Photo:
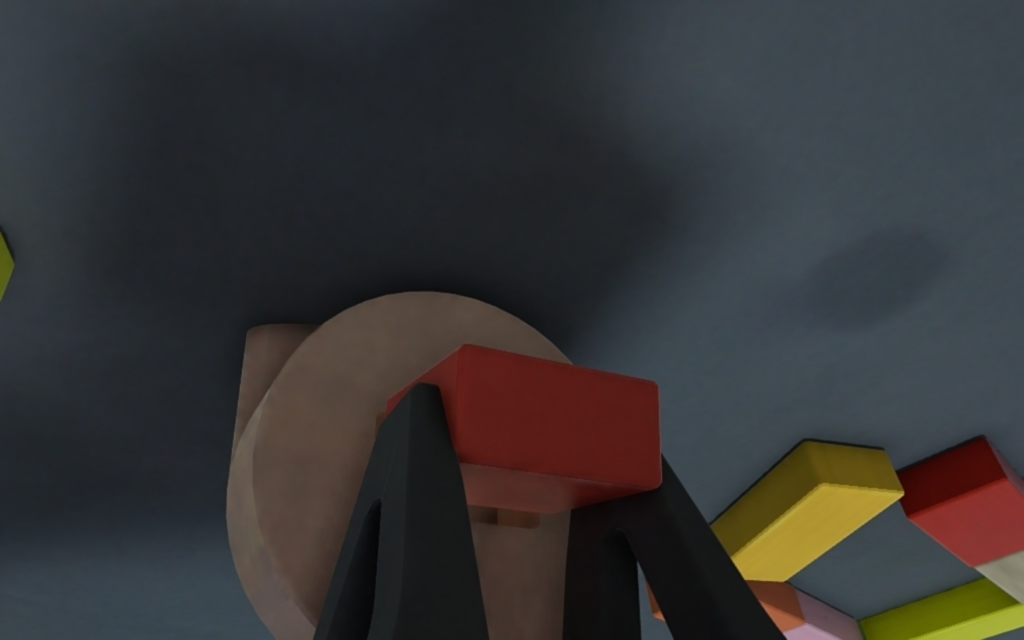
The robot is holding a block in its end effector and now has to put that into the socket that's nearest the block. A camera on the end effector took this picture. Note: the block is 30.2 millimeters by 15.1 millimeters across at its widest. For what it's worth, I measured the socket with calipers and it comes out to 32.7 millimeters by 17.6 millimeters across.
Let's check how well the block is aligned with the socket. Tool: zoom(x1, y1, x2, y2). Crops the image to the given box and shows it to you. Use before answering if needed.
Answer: zoom(260, 200, 700, 640)
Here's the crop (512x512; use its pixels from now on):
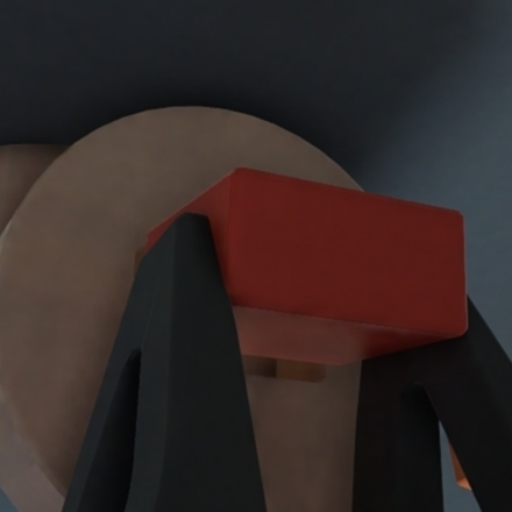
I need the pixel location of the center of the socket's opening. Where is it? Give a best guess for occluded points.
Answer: (232, 315)
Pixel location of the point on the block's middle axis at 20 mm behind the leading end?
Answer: (314, 270)
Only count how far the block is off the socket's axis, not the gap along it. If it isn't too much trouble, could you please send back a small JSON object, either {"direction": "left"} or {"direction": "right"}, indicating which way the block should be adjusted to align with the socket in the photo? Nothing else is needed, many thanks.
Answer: {"direction": "right"}
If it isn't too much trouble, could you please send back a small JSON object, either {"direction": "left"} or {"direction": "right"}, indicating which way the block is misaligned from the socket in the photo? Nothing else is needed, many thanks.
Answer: {"direction": "left"}
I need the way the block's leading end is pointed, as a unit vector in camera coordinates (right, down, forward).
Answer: [-0.45, 0.31, 0.84]
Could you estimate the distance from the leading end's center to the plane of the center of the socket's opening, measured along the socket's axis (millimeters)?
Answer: 17.8
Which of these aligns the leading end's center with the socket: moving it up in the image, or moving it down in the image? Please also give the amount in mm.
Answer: 3.4 mm up
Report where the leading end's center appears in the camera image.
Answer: (246, 299)
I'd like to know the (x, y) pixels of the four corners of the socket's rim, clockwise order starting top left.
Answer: (136, 244), (325, 277), (326, 384), (126, 359)
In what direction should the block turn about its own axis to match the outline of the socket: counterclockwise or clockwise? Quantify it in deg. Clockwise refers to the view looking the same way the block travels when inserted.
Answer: 1° clockwise
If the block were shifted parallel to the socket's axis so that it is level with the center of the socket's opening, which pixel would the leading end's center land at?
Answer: (197, 332)
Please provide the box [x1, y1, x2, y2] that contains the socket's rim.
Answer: [126, 244, 326, 384]
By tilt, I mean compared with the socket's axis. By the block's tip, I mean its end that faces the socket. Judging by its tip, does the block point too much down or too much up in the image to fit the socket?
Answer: up
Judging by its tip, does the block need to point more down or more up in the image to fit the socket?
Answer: down
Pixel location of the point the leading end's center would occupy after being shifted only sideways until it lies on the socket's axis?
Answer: (283, 281)
